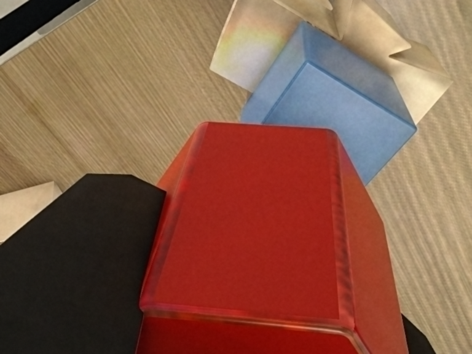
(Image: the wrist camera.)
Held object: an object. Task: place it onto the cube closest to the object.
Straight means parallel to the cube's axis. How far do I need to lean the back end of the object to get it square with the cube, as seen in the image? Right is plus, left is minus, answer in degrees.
1.9°

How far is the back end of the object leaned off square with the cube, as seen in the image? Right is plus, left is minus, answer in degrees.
-1.9°

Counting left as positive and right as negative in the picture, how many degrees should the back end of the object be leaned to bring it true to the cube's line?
-1.9°

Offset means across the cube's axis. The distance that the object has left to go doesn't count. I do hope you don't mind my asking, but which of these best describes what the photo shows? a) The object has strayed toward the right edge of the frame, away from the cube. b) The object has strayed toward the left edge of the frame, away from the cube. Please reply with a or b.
b

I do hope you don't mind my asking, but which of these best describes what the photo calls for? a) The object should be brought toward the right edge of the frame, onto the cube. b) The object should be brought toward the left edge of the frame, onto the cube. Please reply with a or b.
a

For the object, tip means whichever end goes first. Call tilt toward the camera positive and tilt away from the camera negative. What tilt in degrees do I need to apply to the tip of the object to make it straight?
-2.4°

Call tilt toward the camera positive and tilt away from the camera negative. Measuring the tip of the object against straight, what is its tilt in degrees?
+2.4°

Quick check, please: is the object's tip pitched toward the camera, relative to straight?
Yes
